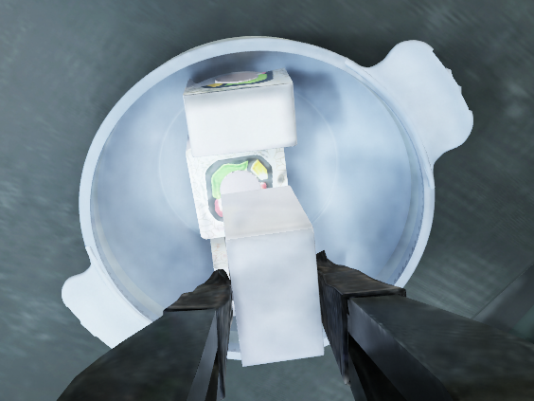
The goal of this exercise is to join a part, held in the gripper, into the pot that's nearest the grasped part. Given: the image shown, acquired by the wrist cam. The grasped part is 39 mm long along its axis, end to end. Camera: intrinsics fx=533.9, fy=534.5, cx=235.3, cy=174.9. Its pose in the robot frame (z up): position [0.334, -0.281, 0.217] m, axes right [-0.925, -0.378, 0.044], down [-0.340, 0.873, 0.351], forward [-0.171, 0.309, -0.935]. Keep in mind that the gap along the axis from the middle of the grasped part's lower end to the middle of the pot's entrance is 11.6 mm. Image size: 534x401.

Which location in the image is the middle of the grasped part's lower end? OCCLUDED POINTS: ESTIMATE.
x=261, y=242
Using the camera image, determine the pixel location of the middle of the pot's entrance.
x=258, y=218
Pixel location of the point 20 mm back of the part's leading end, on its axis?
x=268, y=269
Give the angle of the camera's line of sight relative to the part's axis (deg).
23.3
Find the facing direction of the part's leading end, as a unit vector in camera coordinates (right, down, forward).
[-0.06, -0.26, 0.96]
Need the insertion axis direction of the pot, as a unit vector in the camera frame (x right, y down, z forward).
[-0.04, -0.35, 0.94]
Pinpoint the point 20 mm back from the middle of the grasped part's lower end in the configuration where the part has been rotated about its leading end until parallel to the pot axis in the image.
x=267, y=274
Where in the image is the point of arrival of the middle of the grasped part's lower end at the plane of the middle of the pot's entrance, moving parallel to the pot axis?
x=258, y=226
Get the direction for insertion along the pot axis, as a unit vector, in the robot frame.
[0.00, 0.00, -1.00]
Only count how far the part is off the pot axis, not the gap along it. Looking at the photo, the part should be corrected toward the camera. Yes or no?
Yes
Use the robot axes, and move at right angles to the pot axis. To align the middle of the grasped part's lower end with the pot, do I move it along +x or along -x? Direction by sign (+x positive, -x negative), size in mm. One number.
1.1
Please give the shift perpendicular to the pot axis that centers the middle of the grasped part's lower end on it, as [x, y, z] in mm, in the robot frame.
[1.1, -2.9, 0.0]
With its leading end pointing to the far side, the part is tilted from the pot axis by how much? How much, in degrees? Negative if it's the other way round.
5.0
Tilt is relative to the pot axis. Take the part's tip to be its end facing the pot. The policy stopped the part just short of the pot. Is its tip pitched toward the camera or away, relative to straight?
Its tip is pitched away from the camera.
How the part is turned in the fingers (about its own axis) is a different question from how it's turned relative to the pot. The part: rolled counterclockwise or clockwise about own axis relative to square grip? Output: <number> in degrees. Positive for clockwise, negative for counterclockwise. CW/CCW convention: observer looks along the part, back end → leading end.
-3.3
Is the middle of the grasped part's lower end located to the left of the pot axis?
Yes
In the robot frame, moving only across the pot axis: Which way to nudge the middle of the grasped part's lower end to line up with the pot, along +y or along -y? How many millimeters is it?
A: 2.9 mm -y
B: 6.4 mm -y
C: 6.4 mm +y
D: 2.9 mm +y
A
